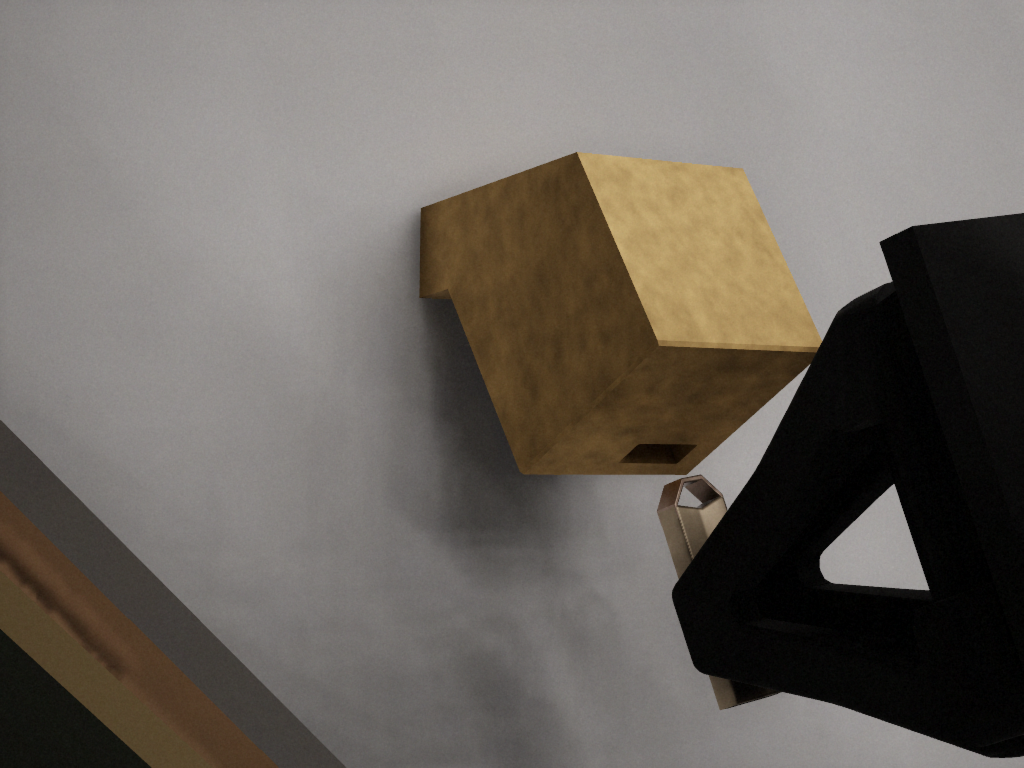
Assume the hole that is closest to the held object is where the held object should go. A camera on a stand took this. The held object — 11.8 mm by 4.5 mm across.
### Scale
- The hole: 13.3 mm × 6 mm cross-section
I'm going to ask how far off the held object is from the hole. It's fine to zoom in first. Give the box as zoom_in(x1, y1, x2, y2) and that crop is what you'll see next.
zoom_in(550, 380, 750, 580)
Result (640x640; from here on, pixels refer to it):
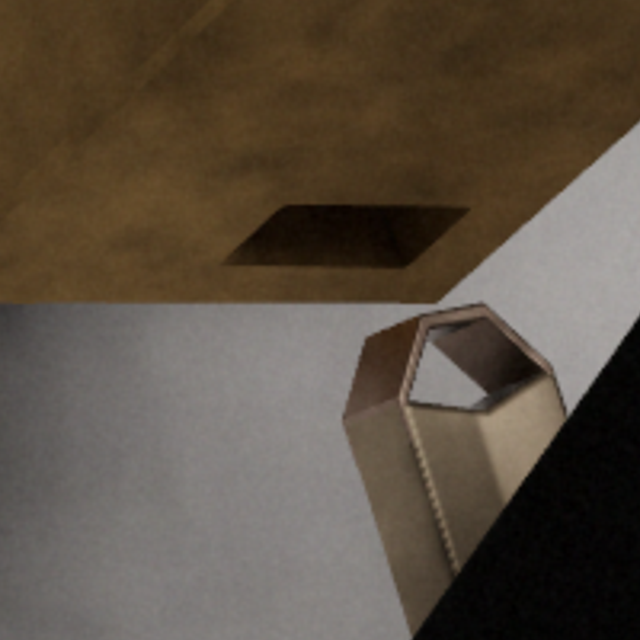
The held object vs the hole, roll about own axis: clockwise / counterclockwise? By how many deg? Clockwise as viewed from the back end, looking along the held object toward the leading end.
0°
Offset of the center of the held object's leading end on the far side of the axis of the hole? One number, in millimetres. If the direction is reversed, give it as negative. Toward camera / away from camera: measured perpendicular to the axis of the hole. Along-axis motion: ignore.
1.7
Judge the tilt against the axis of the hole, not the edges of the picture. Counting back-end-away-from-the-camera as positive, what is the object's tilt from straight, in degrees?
16 degrees
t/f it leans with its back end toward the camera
false
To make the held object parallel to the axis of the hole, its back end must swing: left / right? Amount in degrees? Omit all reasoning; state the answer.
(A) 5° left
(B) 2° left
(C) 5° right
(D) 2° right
C
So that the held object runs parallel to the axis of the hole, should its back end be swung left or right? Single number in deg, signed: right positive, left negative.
5
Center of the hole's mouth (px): (346, 236)
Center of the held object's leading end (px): (424, 319)
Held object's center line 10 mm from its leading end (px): (483, 506)
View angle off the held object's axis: 84°
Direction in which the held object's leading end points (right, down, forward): [-0.29, -0.94, 0.15]
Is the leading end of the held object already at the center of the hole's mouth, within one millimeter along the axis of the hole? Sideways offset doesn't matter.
No
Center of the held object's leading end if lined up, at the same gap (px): (382, 323)
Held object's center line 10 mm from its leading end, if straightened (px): (495, 488)
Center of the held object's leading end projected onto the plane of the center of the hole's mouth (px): (387, 233)
